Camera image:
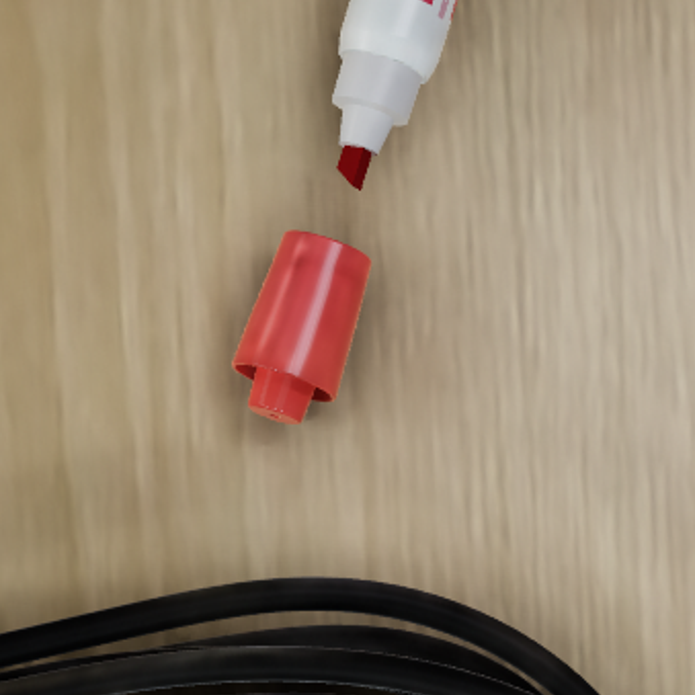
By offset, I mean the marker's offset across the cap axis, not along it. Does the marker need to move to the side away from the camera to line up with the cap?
Yes
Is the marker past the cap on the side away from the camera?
No
